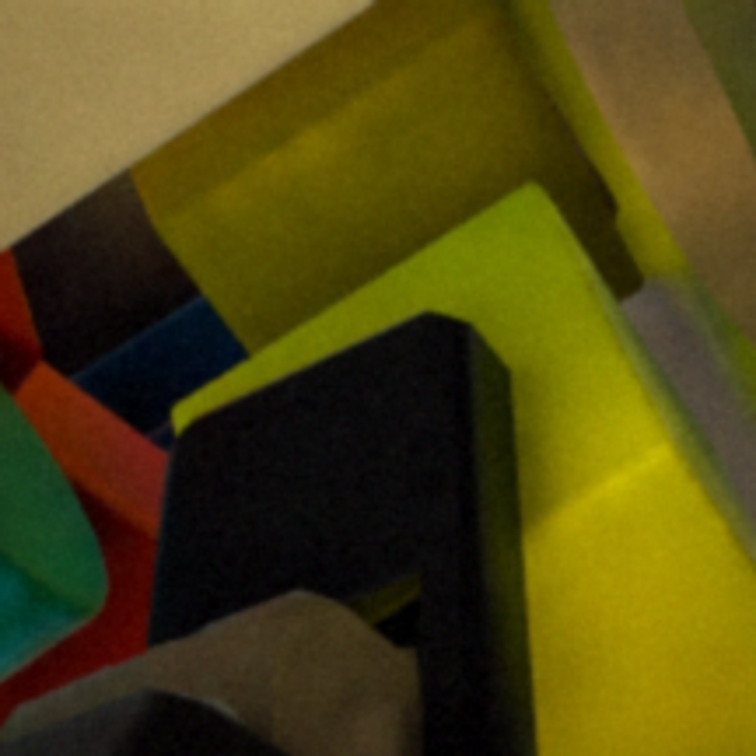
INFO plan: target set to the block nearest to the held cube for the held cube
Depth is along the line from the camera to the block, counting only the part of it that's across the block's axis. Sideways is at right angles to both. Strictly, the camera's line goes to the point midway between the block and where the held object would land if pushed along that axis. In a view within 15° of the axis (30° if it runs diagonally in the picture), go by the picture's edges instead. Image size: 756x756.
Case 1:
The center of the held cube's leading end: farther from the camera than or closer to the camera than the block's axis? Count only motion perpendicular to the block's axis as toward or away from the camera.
farther
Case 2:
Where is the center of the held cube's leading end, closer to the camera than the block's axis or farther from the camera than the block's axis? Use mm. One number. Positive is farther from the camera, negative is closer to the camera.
5.6
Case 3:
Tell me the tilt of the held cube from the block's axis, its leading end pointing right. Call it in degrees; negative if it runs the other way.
7
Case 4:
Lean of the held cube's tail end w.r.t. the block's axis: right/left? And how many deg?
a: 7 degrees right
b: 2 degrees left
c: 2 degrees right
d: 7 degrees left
d
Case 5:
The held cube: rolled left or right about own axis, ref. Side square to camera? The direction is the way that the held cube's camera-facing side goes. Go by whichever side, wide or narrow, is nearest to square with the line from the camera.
left
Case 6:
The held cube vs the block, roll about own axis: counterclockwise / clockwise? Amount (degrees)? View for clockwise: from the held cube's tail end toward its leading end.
counterclockwise, 4 degrees
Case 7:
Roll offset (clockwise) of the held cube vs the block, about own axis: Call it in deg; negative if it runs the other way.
-4
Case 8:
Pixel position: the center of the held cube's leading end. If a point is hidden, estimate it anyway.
[455, 424]
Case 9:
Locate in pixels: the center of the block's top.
[418, 261]
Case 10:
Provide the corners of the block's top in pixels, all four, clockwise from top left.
[149, 230], [501, 2], [653, 288], [347, 486]
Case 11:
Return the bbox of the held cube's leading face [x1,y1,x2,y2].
[165, 173, 712, 635]
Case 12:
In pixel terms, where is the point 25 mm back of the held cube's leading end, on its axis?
[546, 664]
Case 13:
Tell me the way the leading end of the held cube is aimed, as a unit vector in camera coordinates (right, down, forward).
[-0.27, -0.64, 0.72]
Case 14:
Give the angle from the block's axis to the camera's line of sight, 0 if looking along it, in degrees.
35 degrees
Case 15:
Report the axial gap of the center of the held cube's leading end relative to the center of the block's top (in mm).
11.9 mm
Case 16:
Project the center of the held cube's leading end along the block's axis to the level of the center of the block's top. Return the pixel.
[405, 341]
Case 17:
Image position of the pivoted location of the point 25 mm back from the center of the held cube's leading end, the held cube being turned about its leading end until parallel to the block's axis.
[583, 639]
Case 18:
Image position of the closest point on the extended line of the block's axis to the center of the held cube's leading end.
[471, 342]
